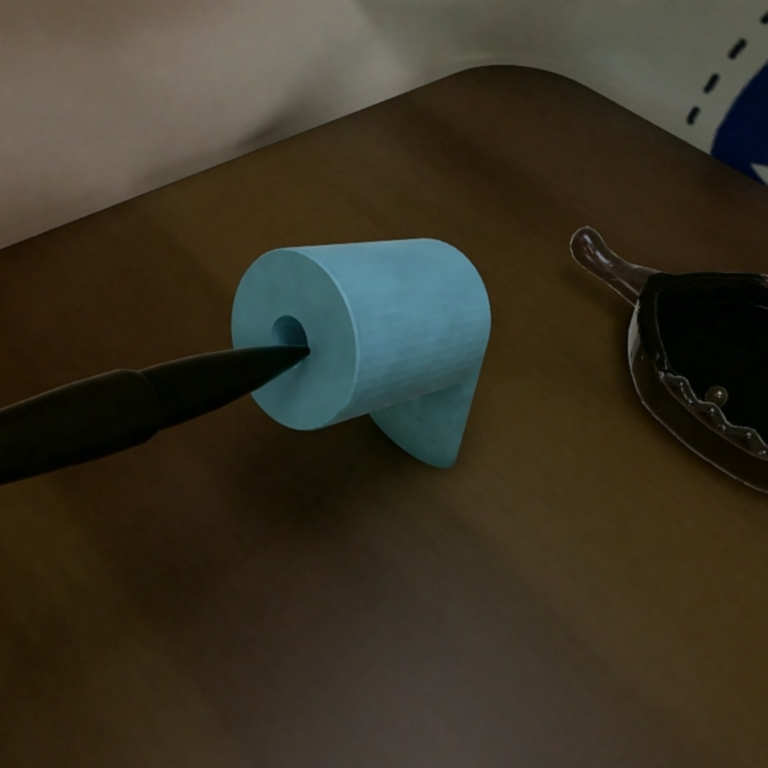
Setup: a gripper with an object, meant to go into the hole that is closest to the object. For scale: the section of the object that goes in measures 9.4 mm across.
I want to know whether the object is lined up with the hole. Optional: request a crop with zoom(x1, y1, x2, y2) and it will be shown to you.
zoom(190, 160, 450, 420)
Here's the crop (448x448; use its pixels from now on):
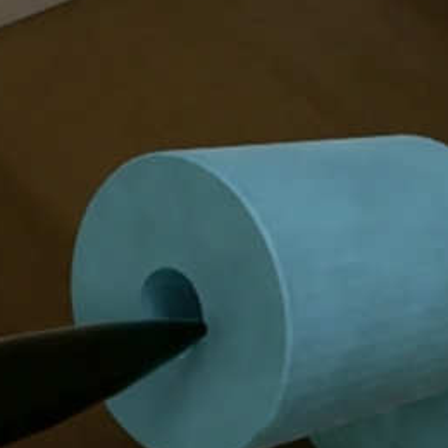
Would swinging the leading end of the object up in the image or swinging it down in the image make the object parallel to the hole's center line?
down
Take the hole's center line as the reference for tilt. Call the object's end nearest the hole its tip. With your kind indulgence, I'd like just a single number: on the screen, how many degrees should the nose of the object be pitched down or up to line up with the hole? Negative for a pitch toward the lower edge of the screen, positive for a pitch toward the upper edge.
-4.0°
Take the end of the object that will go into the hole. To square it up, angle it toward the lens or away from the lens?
Toward the lens
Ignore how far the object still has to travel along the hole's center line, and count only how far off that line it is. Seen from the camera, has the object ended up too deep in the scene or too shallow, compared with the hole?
Too shallow
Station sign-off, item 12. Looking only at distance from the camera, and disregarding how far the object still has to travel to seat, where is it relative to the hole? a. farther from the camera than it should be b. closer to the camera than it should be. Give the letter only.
b
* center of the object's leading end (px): [204, 327]
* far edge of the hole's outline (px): [141, 319]
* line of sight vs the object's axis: 44.8 deg
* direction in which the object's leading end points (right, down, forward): [0.60, -0.25, 0.76]
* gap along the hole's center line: 0 mm
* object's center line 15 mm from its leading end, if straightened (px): [98, 349]
